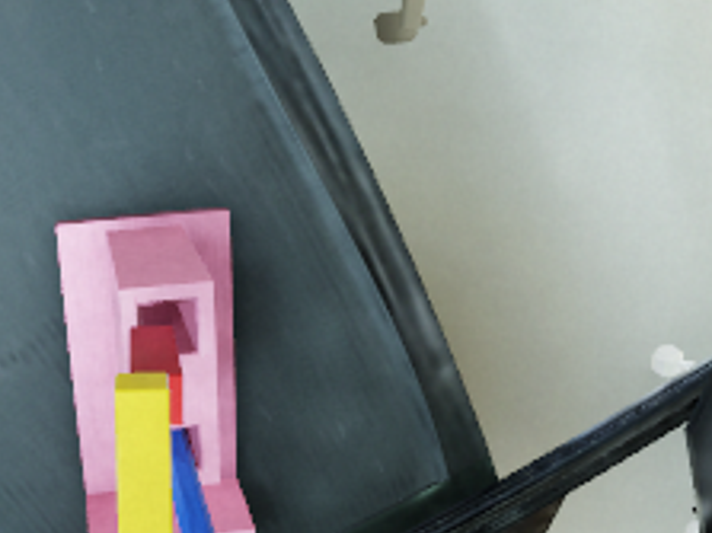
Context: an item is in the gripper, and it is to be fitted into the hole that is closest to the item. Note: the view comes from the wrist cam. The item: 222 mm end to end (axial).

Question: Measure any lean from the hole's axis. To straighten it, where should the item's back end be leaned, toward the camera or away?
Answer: It should be leaned away from the camera.
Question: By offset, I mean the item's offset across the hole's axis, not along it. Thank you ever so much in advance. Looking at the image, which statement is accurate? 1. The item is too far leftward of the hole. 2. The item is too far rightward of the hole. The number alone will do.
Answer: 1
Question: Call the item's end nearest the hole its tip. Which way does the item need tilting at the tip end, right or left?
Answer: Left
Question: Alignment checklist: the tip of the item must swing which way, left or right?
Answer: left
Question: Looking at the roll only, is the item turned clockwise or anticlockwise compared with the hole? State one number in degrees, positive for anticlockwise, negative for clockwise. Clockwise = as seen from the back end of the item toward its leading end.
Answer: -3
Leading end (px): [151, 347]
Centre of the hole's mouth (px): [169, 330]
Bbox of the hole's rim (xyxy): [136, 298, 200, 360]
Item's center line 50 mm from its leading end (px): [155, 390]
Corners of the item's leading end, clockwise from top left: [129, 326], [172, 325], [173, 367], [130, 368]
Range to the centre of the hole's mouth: 31.2 cm
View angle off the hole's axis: 22 degrees
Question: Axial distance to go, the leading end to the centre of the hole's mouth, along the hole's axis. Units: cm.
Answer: Unclear from this far: probably 0.00 to 1.90 cm. A closer look would settle it.
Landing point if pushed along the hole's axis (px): [147, 331]
